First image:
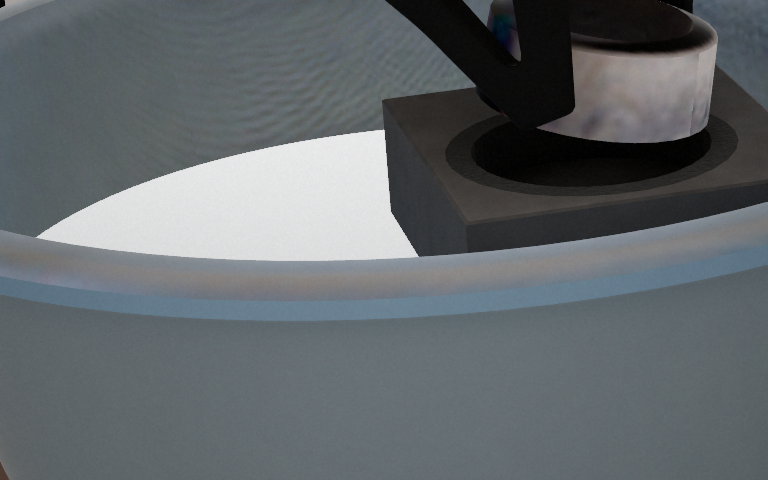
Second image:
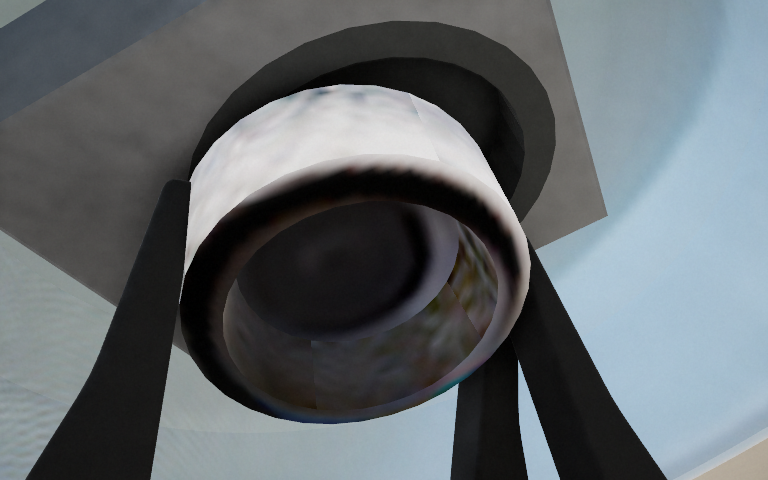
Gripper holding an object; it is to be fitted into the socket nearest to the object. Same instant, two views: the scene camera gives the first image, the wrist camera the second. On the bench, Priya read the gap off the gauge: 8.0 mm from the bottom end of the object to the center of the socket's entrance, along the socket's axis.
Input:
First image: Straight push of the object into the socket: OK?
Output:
No. Tilt the object's tail end 11 degrees left, pivoting on its leading end. Move the object 0.7 mm left and 8.5 mm towards the camera. Then slide it straight in.
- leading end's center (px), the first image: (591, 101)
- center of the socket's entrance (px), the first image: (590, 145)
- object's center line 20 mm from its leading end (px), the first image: (603, 20)
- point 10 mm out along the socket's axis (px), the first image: (588, 104)
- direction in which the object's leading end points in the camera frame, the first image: [-0.12, 0.92, 0.37]
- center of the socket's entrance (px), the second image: (379, 192)
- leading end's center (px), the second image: (343, 233)
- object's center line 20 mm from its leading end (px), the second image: (363, 309)
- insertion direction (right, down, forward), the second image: [-0.24, -0.72, 0.65]
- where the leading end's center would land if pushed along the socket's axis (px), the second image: (334, 202)
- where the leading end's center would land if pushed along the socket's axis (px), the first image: (593, 133)
